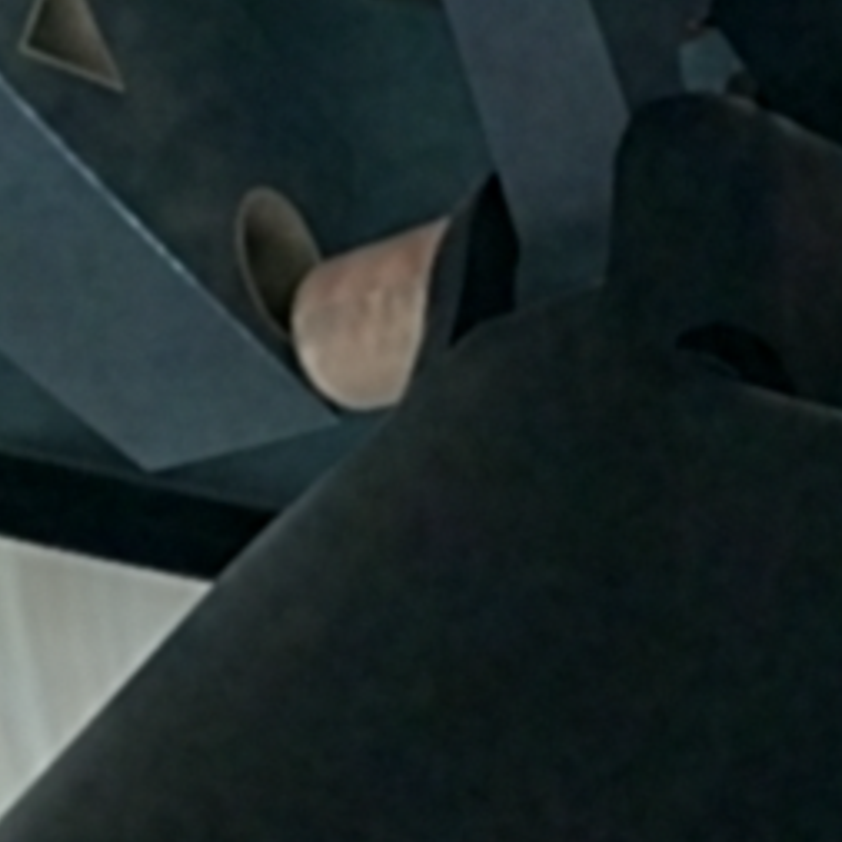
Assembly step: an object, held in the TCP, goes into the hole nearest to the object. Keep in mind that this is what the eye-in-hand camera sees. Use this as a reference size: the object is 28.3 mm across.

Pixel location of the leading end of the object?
(349, 334)
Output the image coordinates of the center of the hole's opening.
(284, 267)
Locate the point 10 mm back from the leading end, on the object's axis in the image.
(386, 323)
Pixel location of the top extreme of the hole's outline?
(261, 196)
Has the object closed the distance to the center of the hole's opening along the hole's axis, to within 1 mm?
No
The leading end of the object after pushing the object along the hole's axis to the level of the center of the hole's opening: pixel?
(280, 354)
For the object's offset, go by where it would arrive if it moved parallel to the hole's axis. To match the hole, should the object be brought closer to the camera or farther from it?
Farther
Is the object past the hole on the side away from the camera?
No
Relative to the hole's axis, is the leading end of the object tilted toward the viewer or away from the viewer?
Away
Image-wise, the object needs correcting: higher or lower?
Higher
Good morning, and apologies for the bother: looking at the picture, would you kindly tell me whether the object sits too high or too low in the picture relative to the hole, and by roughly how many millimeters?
Too low, by 15.9 mm
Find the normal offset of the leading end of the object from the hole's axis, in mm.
20.3 mm
